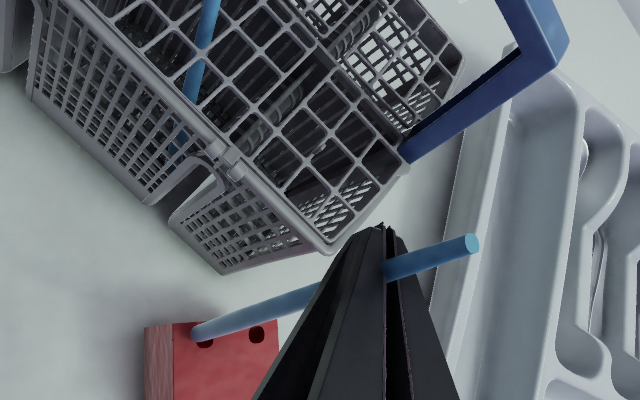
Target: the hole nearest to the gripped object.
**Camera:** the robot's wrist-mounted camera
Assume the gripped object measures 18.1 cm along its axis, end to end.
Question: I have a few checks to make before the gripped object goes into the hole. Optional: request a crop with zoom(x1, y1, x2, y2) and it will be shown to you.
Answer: zoom(140, 280, 240, 380)
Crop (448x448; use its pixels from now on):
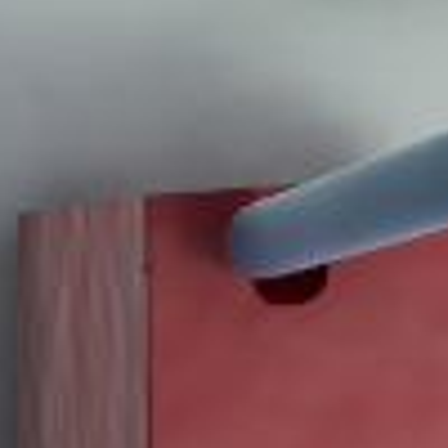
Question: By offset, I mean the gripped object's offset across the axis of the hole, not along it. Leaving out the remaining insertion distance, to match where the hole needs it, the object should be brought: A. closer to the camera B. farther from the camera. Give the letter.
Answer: B
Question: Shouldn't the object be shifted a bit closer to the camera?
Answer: No
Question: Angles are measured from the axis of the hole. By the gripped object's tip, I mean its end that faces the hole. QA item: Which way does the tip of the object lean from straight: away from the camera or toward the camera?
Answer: The tip leans 4° away from the camera.
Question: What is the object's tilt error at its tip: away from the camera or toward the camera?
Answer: The tip is off by 4° away from the camera.
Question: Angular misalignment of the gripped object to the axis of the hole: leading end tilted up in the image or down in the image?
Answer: Down
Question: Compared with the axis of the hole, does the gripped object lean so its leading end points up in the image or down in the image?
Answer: Down
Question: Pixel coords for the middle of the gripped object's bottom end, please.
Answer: (261, 241)
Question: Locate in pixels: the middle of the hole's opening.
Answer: (289, 264)
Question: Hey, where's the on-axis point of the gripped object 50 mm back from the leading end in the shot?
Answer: (412, 191)
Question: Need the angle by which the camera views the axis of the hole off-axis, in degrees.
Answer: 19°
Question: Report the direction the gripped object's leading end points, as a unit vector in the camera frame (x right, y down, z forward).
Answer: [-0.44, 0.30, 0.85]
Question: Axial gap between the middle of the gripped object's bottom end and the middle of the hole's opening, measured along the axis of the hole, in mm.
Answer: 4 mm
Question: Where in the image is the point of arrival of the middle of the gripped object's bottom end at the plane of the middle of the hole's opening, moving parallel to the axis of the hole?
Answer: (249, 242)
